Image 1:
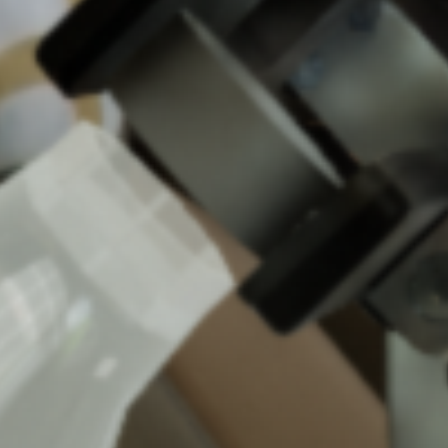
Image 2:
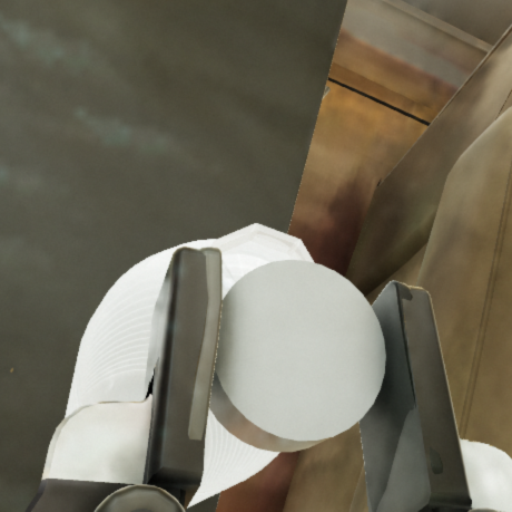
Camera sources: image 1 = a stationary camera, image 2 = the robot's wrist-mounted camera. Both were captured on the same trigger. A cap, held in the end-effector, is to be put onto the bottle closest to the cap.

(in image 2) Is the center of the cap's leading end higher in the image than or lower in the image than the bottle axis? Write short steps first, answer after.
Leading end at (280, 363), bottle at (264, 282)
Gap along the axis ≈ 2.8 mm
Pushed straight on, it lands at (276, 367)
Its miss has a component of 83.2 px toward the bottom of the picture
Scale that way ≈ 5.26 px/mm
Offset = 83.2 / 5.26 = 15.8 mm
Answer: Lower
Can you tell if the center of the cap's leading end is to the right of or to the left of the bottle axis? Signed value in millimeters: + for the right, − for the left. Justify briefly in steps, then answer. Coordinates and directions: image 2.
Leading end at (280, 363), bottle at (264, 282)
Gap along the axis ≈ 2.8 mm
Pushed straight on, it lands at (276, 367)
Its miss has a component of 15.0 px to the right
Scale that way ≈ 5.26 px/mm
Offset = 15.0 / 5.26 = 2.9 mm
Answer: 2.9
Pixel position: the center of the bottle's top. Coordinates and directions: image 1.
(159, 202)
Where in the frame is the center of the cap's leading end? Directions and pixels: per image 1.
(189, 170)
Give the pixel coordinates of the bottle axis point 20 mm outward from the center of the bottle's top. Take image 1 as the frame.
(293, 76)
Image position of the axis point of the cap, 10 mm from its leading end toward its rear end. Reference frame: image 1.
(252, 112)
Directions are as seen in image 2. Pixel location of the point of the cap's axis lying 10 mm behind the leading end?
(298, 348)
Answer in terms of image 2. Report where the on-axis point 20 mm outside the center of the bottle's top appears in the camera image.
(297, 239)
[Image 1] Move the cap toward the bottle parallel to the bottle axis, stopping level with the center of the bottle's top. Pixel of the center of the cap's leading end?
(171, 187)
